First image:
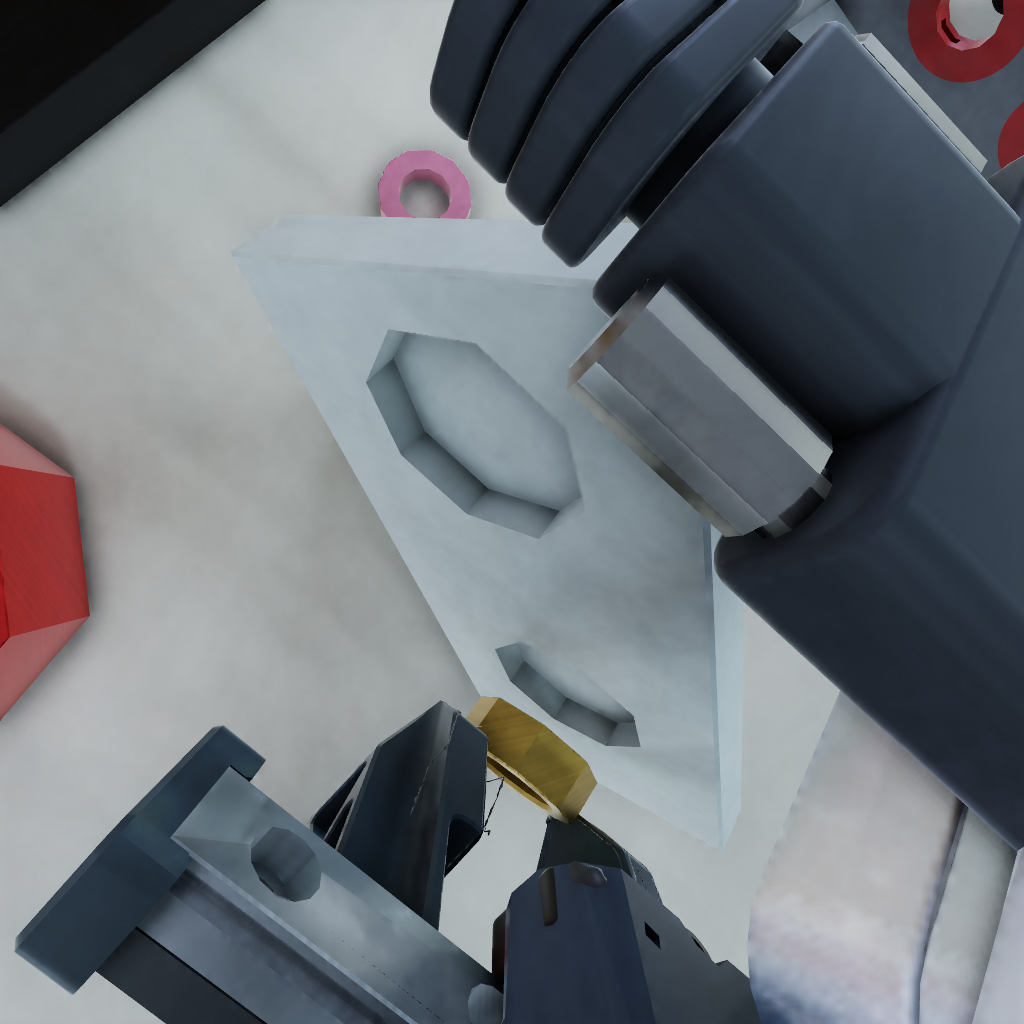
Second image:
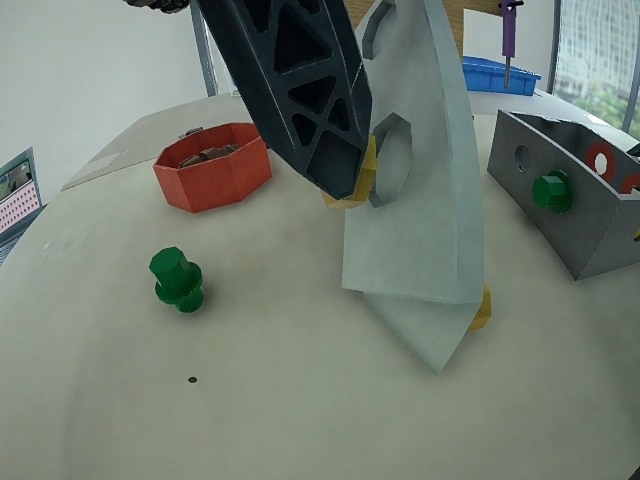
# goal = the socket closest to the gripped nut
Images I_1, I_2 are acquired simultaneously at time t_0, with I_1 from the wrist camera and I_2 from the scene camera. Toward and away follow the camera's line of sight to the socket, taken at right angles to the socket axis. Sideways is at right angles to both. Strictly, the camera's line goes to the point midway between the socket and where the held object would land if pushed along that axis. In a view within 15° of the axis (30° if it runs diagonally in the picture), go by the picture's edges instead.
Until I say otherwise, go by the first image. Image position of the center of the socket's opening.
(565, 696)
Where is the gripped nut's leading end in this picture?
(538, 737)
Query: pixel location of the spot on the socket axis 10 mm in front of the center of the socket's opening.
(540, 737)
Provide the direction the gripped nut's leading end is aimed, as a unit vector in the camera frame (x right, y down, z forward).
[0.58, -0.71, 0.41]
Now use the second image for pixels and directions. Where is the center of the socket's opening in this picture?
(384, 159)
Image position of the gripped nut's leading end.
(358, 167)
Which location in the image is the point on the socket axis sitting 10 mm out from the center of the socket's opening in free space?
(359, 153)
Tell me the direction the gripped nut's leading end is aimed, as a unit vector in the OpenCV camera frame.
[0.96, 0.03, 0.27]
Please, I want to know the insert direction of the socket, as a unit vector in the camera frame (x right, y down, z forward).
[0.94, 0.09, 0.32]
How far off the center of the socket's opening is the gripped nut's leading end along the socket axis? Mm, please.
9.0 mm
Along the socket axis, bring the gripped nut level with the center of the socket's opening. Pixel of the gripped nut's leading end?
(381, 172)
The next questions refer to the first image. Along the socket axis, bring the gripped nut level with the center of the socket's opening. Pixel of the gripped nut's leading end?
(560, 701)
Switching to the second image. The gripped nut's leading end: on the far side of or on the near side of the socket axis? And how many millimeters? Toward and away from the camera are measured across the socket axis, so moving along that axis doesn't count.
far side, 0.1 mm
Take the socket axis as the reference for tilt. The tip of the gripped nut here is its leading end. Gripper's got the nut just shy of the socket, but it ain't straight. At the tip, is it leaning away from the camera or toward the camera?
Toward
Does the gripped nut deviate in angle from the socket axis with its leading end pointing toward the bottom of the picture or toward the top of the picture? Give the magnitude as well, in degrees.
up, 5°
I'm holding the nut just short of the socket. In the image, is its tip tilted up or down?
Up
